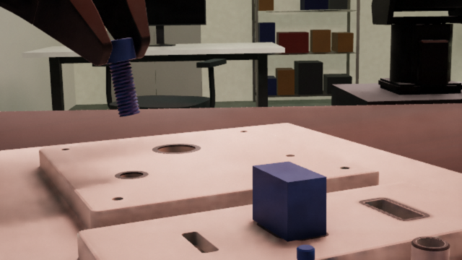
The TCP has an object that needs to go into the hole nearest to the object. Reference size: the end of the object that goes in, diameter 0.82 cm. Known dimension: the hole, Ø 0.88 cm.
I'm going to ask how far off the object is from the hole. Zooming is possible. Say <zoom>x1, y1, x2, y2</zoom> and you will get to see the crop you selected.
<zoom>20, 0, 220, 200</zoom>
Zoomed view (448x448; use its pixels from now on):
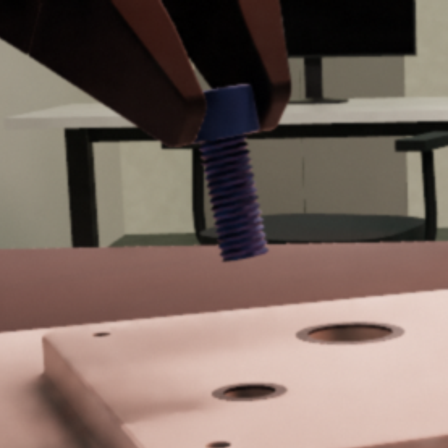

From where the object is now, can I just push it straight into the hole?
Not yet. Swing the object's tail end 9° to the right and 3° nearer to the camera, pivoting on its leading end. Then push it straight in.
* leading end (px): (245, 256)
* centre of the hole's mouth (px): (249, 391)
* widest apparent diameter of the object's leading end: 49 px
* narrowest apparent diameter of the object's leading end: 5 px
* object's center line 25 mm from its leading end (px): (214, 107)
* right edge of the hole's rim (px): (276, 390)
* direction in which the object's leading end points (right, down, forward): [0.18, 0.97, 0.15]
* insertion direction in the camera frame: [0.02, 0.98, 0.18]
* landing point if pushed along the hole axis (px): (251, 391)
